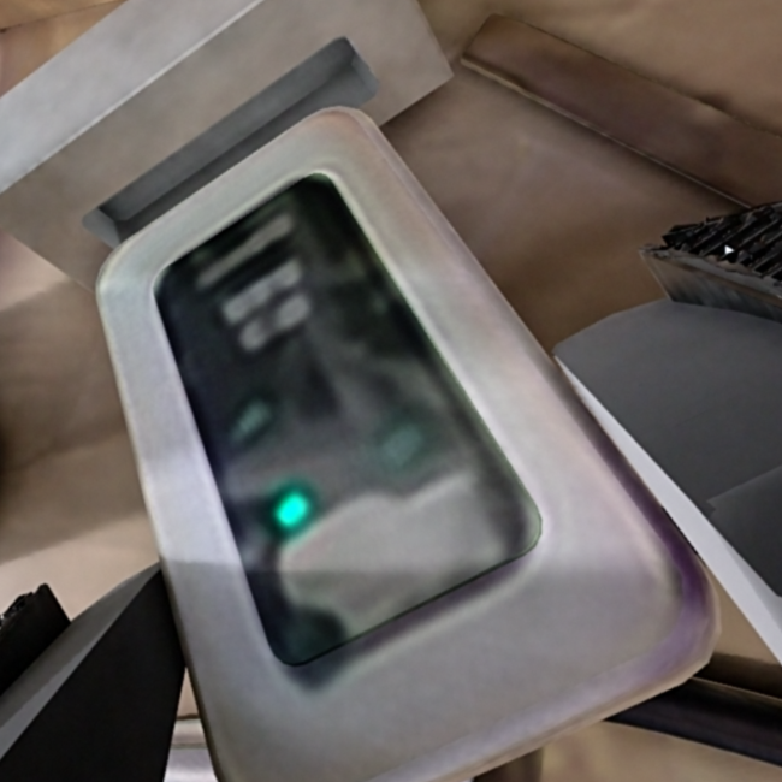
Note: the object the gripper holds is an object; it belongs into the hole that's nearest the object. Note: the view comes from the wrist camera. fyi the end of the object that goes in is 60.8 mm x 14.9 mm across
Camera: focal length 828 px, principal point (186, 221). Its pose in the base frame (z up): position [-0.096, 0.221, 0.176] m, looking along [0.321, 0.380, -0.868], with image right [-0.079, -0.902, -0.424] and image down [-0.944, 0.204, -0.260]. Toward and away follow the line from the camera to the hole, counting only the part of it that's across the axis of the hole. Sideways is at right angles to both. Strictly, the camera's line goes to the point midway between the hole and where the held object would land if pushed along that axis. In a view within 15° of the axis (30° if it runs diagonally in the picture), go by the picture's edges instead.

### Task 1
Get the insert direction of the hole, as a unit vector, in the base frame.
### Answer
[0.88, 0.36, -0.31]
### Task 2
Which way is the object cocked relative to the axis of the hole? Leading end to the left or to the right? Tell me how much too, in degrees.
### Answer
0 degrees
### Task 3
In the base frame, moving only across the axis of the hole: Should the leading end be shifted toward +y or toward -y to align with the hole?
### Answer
-y
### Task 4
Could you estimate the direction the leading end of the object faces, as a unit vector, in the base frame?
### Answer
[0.88, 0.36, -0.32]
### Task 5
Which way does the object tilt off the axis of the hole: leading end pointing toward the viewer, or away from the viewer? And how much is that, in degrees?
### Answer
1 degree away
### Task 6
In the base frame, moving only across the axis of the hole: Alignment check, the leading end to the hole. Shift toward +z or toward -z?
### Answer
-z
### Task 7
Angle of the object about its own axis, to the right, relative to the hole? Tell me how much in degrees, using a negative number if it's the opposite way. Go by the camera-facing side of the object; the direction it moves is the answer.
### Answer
0
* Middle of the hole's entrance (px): (229, 156)
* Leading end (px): (227, 196)
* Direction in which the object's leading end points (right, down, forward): [-0.26, -0.67, 0.69]
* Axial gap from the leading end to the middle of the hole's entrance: 10 mm
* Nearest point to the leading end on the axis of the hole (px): (244, 188)
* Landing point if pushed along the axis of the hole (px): (212, 164)
